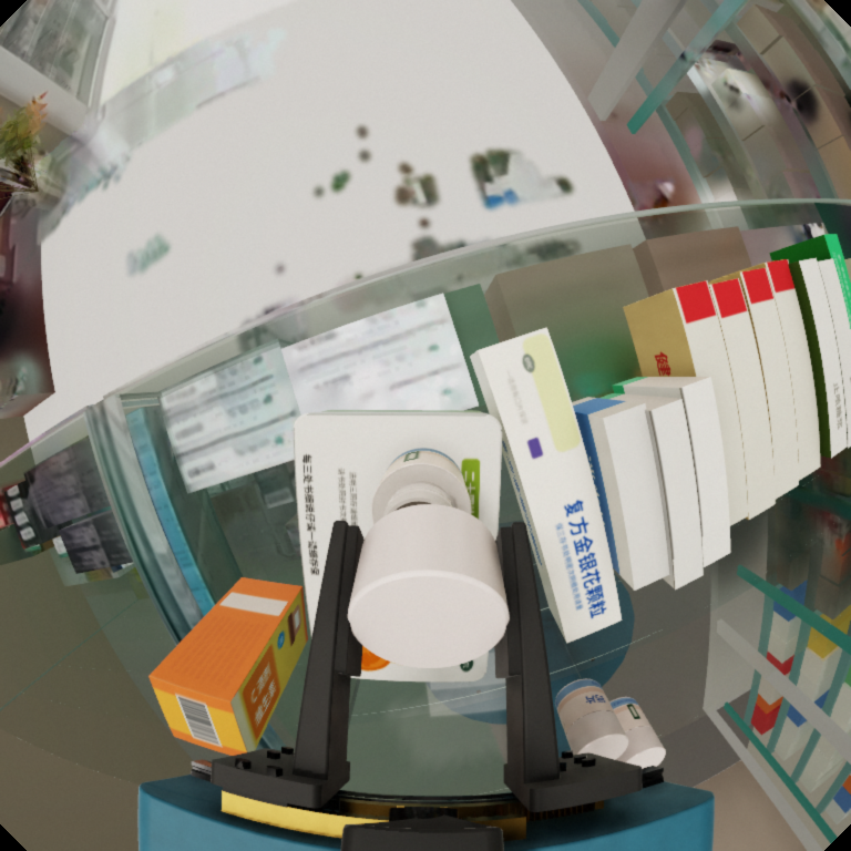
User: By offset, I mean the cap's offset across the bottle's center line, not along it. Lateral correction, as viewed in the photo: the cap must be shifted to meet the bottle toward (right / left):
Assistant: Left

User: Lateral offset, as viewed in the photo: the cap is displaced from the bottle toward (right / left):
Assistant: Right

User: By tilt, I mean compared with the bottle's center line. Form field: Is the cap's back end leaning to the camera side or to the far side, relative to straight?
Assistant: The back end leans 18° to the far side.

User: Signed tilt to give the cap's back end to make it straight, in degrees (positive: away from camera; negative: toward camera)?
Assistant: -18°

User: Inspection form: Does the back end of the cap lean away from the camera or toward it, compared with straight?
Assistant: The back end leans 18° away from the camera.
